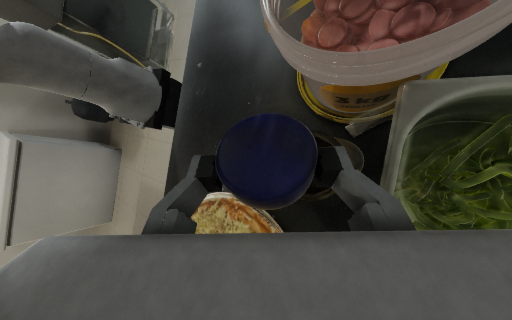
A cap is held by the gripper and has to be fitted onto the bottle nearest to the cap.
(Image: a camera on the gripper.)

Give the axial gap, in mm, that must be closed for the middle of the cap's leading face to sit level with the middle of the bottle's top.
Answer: Hard to tell when looking along the axis: roughly 16 to 29 mm. A look from the side would help.
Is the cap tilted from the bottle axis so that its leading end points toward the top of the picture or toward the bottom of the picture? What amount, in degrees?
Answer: down, 26.8°
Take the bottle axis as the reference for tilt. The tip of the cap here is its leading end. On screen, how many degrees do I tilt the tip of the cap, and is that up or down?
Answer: 26.8°, up
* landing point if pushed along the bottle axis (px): (279, 165)
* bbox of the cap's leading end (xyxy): [225, 131, 313, 210]
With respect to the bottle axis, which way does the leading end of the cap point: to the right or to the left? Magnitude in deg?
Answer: left, 13.5°
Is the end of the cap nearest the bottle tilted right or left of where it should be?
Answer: left
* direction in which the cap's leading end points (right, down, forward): [0.18, 0.50, 0.85]
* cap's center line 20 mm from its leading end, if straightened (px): (253, 164)
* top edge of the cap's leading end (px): (269, 131)
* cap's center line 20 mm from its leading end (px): (263, 148)
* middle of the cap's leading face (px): (267, 165)
